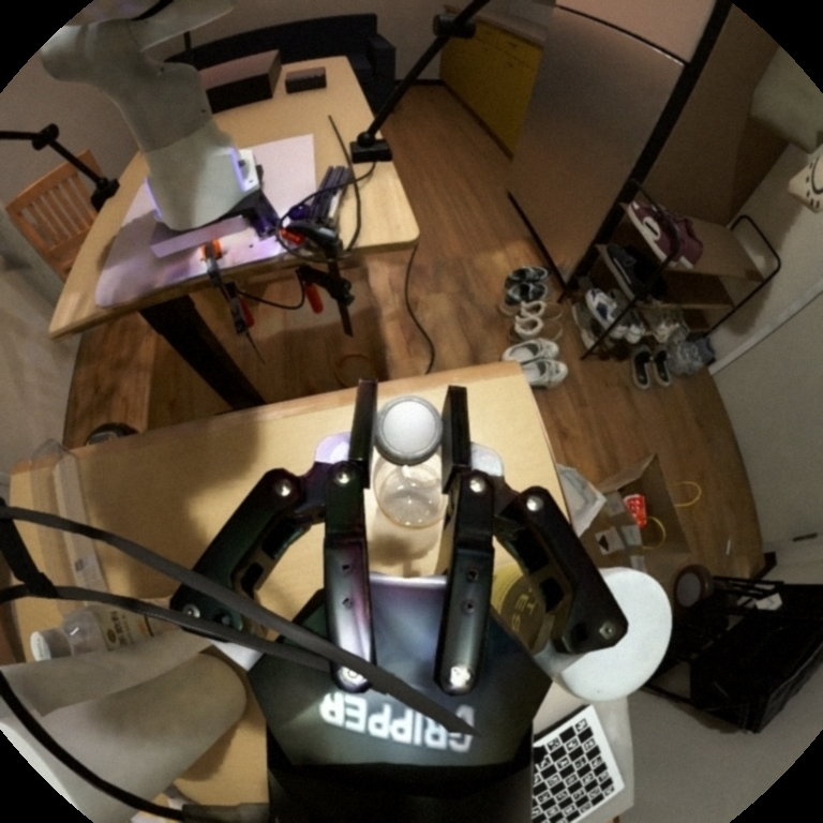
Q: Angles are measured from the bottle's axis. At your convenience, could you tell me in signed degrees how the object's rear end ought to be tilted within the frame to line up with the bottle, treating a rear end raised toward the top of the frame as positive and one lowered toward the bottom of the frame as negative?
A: +8°
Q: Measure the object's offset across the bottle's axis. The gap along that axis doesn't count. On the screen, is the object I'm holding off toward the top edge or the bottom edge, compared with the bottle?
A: top
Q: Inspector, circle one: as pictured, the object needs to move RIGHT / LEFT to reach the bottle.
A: Right
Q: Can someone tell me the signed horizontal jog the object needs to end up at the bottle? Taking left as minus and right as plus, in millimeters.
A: +11.4 mm
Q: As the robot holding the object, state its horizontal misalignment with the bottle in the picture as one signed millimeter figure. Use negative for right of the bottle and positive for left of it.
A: +11.4 mm
